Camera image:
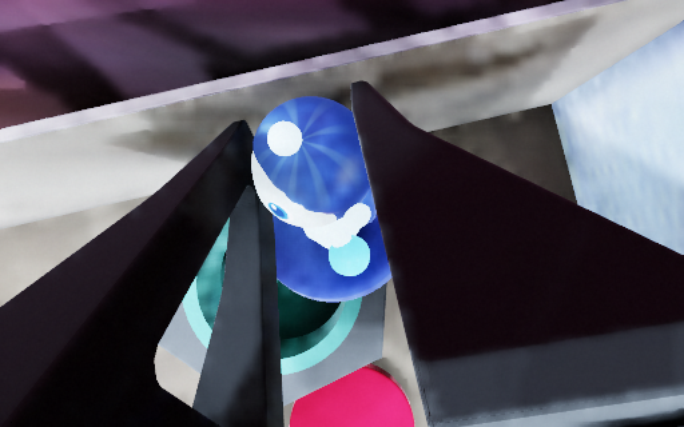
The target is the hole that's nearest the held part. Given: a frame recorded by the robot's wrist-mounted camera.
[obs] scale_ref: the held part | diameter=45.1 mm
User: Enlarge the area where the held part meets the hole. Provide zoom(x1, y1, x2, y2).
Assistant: zoom(100, 7, 520, 427)
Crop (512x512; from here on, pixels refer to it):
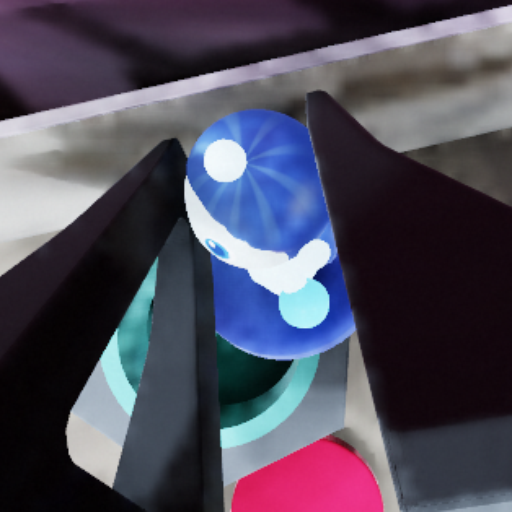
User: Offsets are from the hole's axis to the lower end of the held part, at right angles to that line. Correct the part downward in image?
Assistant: Yes
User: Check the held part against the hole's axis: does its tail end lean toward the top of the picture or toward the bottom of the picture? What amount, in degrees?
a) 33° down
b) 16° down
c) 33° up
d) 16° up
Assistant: d
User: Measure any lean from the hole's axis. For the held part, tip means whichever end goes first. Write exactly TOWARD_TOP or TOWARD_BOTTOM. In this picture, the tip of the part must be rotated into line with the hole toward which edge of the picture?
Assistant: TOWARD_TOP
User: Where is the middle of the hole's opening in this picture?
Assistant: (209, 336)
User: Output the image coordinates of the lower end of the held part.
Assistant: (287, 263)
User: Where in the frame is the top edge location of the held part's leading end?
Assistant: (292, 176)
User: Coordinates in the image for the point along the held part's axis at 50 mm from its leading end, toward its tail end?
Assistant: (223, 164)
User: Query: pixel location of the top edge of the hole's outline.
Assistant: (210, 244)
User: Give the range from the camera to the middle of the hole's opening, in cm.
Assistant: 14.5 cm
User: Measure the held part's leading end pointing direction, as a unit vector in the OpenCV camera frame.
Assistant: [0.18, 0.32, 0.93]
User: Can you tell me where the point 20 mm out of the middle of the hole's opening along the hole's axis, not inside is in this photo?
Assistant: (195, 346)
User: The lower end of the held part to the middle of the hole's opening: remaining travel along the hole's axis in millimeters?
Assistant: Can't tell exactly when looking along the axis: probably 4 to 20 mm. A side view would settle it.
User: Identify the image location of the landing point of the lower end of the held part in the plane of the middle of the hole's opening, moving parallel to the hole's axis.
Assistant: (288, 264)
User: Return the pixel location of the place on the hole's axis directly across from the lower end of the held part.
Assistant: (202, 341)
